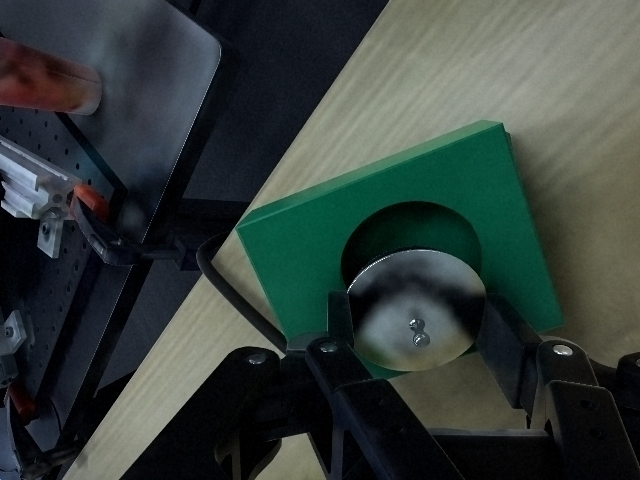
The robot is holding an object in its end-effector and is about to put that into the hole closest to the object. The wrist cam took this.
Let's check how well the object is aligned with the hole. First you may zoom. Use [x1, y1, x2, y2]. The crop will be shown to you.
[180, 90, 540, 450]
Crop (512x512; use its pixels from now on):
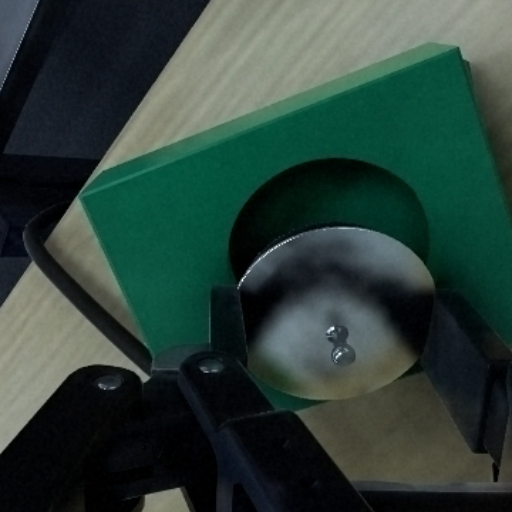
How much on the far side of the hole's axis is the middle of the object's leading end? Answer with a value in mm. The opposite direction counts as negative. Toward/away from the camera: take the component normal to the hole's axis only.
8.5
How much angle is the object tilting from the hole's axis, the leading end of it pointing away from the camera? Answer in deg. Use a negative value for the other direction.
-11
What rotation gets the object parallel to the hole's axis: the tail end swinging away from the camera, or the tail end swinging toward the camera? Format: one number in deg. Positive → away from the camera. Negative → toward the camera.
-11
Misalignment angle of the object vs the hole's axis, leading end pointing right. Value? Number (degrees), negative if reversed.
-1
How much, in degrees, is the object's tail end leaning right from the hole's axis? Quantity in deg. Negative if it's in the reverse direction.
1
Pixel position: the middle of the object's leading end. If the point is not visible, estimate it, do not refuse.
(328, 301)
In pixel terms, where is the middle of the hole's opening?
(332, 261)
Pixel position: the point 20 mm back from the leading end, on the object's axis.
(342, 350)
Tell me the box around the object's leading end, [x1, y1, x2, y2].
[237, 220, 419, 373]
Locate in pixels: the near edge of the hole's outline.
(305, 162)
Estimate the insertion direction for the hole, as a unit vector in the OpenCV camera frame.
[0.08, -0.27, 0.96]
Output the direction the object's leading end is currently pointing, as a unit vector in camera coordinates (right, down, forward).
[0.01, -0.44, 0.90]
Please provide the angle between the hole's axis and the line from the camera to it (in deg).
21°
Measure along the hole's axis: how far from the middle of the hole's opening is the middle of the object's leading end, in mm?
4.8 mm
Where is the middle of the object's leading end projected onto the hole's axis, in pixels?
(334, 268)
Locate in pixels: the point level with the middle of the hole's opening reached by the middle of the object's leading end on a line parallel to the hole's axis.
(326, 294)
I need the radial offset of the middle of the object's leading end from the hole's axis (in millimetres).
9.2 mm
